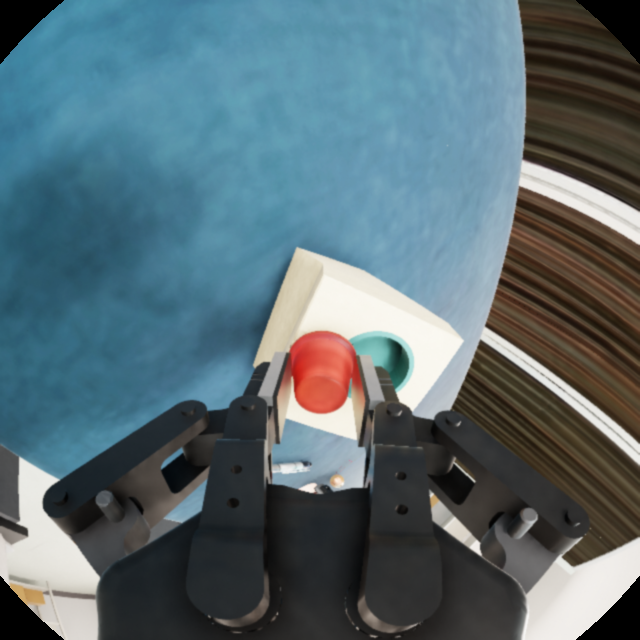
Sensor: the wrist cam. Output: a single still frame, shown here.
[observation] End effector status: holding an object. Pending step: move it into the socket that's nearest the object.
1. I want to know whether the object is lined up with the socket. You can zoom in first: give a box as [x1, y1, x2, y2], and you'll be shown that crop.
[190, 270, 460, 540]
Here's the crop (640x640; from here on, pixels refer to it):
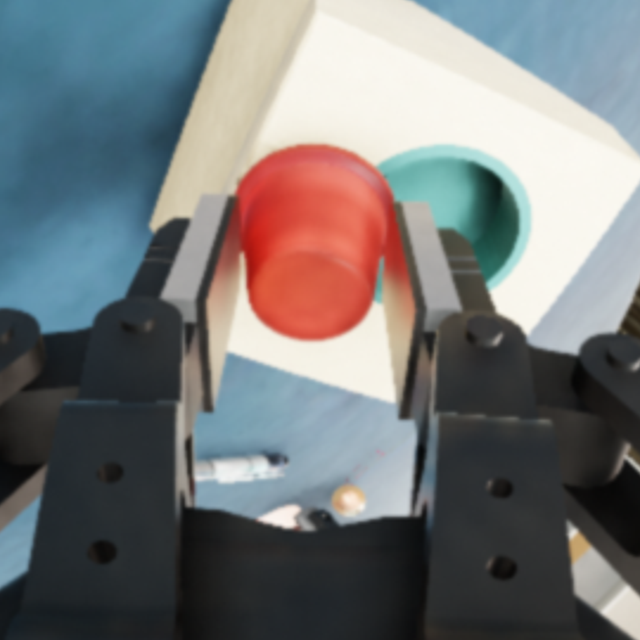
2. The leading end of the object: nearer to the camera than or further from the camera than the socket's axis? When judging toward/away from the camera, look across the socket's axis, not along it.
nearer
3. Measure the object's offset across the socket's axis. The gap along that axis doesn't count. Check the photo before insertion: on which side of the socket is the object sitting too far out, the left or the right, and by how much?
The left, 24 mm
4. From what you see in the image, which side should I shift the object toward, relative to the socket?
The right
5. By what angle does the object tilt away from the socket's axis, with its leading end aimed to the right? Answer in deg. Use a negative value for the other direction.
1.4
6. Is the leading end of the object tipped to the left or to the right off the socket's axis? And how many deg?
right, 1.4°
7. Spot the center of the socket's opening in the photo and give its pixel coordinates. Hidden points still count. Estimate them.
(434, 235)
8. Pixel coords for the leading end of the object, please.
(313, 216)
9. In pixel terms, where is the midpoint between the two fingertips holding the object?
(312, 259)
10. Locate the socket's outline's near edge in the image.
(427, 158)
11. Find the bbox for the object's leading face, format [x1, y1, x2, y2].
[231, 143, 396, 280]
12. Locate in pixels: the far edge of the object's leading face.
(326, 279)
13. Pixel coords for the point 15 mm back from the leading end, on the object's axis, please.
(312, 260)
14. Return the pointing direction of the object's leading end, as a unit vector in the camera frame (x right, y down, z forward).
[0.03, -0.42, 0.91]
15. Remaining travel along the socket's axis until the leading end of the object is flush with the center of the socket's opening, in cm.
0.2 cm
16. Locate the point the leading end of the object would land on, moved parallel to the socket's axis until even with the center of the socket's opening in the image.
(313, 211)
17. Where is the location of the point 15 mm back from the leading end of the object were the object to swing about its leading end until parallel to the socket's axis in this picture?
(313, 259)
